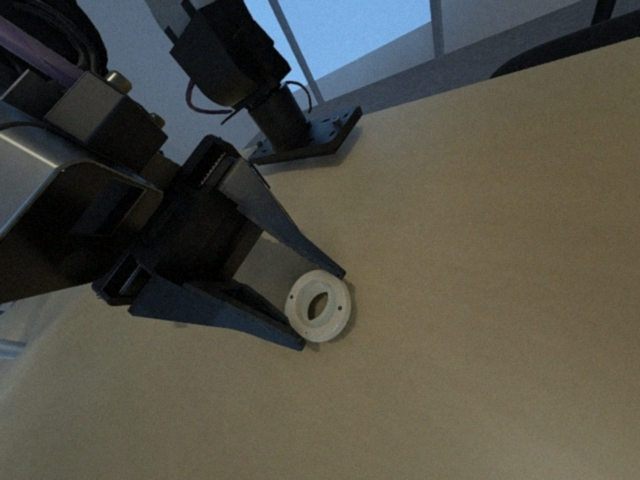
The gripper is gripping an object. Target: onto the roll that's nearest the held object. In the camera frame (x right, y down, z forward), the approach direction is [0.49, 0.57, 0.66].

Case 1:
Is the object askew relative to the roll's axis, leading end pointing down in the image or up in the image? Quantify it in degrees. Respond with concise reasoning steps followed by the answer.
Leading end at [320, 304]
10 mm back along its center line: [312, 301]
If it were straight, that would be at [312, 298]
The difference has a component of 2.7 px down in the image
At about 1.83 px/mm, that's 2.7 / 1.83 = 1.5 mm
Its rear end leans asin(1.5 / 10) = 9° that way, so its leading end points up in the image
Final answer: Up, 9°

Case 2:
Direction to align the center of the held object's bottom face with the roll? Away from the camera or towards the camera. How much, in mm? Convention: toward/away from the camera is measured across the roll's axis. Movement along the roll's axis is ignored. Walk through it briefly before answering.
Leading end at [320, 304], roll at [310, 300]
Gap along the axis ≈ 5.2 mm
Pushed straight on, it lands at [324, 307]
Its miss has a component of 15.7 px towards the camera
Scale that way ≈ 1.26 px/mm
Offset = 15.7 / 1.26 = 12.5 mm
Final answer: Away, 12.5 mm

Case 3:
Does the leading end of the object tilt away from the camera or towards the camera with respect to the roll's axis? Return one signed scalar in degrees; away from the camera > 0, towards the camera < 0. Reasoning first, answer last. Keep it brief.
Leading end at [320, 304]
10 mm back along its center line: [312, 301]
If it were straight, that would be at [312, 298]
The difference has a component of 2.1 px towards the camera
At about 1.39 px/mm, that's 2.1 / 1.39 = 1.5 mm
Its rear end leans asin(1.5 / 10) = 9° that way, so its leading end points away from the camera
Final answer: 9
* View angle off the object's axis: 29°
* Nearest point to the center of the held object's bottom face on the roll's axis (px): [306, 297]
